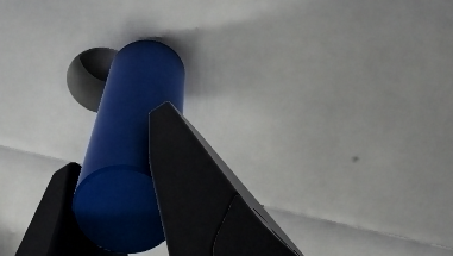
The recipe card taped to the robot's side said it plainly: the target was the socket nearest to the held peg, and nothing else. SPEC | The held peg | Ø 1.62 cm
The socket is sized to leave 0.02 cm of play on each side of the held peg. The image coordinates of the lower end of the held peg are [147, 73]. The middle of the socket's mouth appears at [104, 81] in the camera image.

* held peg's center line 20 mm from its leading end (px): [140, 118]
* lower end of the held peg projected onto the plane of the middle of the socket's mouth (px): [148, 69]
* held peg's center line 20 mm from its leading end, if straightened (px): [137, 125]
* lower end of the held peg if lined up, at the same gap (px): [103, 85]
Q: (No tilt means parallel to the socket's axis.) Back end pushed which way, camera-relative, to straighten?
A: Away from the camera.
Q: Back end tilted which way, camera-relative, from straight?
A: Toward the camera.
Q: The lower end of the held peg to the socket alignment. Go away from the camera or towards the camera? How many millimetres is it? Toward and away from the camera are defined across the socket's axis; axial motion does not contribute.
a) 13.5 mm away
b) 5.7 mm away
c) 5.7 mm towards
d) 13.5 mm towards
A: b
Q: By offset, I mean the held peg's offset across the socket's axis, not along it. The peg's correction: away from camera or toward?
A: Away from the camera.
